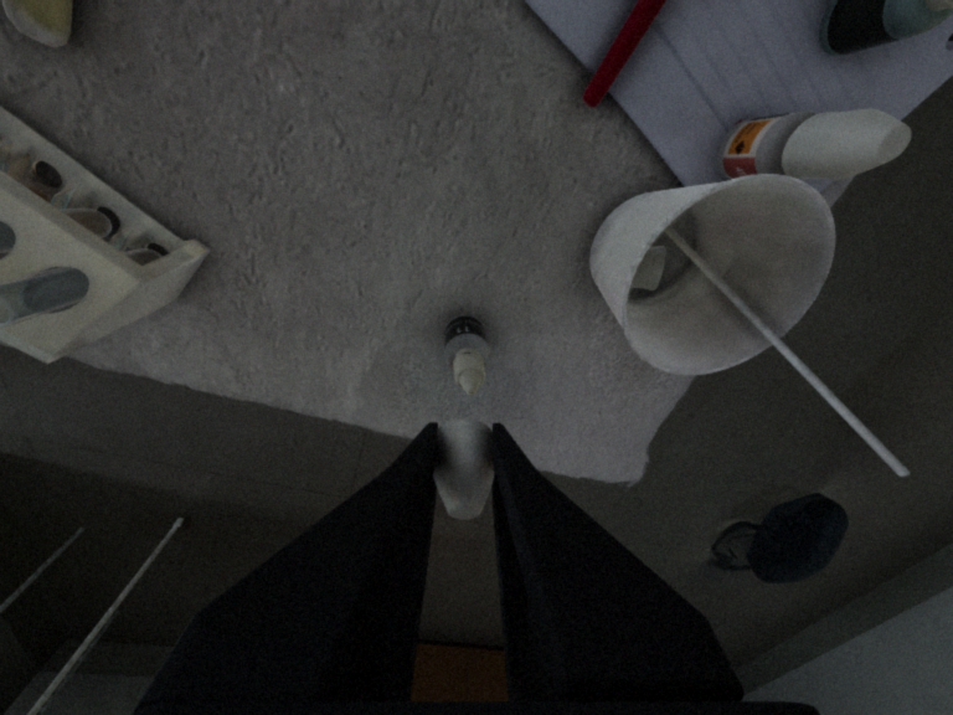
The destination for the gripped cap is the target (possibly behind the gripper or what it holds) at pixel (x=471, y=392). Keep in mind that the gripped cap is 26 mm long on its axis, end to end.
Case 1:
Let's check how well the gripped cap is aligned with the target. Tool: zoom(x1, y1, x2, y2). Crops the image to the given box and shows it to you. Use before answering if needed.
zoom(340, 350, 550, 560)
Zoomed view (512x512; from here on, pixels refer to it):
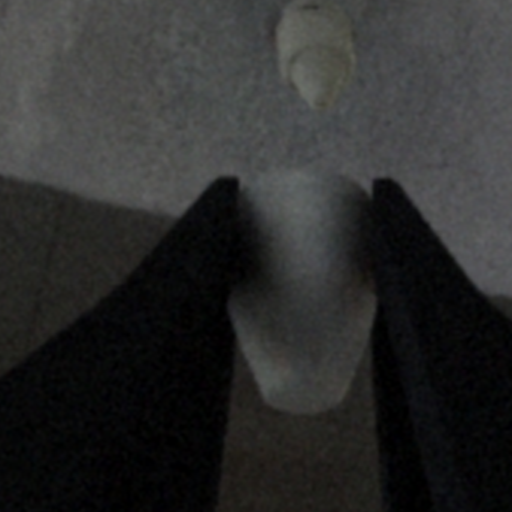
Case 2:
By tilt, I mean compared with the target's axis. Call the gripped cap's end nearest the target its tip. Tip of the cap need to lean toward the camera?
No
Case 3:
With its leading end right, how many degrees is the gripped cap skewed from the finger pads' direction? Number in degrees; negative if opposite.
-2
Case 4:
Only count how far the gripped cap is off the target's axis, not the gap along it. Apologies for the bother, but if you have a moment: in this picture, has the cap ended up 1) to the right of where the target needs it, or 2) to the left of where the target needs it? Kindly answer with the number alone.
2
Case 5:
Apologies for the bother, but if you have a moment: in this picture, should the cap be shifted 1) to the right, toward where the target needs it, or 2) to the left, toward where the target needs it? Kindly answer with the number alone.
1
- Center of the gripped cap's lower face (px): (301, 209)
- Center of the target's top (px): (321, 104)
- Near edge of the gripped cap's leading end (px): (298, 166)
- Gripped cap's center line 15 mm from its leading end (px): (303, 312)
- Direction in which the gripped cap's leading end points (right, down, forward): [-0.04, -0.68, 0.73]
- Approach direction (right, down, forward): [-0.05, -0.50, 0.86]
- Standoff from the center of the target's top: 24.8 mm
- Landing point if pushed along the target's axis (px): (299, 102)
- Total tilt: 13 degrees
